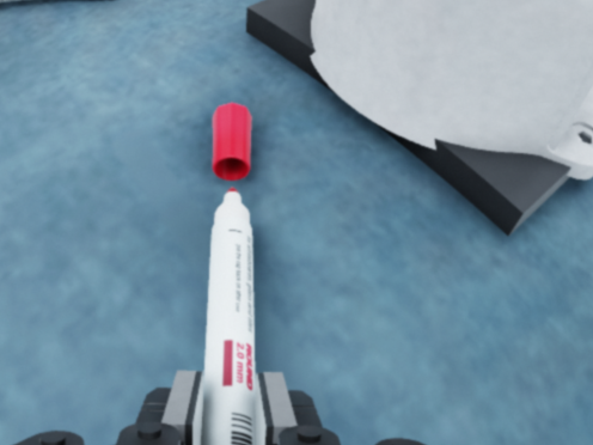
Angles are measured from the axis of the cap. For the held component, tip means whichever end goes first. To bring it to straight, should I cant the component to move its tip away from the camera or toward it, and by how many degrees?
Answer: Tip toward the camera, 14.3°

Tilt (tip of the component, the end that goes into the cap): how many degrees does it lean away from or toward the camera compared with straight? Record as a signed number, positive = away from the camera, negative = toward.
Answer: 14.3°

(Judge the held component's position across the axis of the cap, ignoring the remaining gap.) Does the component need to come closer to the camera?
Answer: No.

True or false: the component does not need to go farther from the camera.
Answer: False

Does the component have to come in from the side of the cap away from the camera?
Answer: No
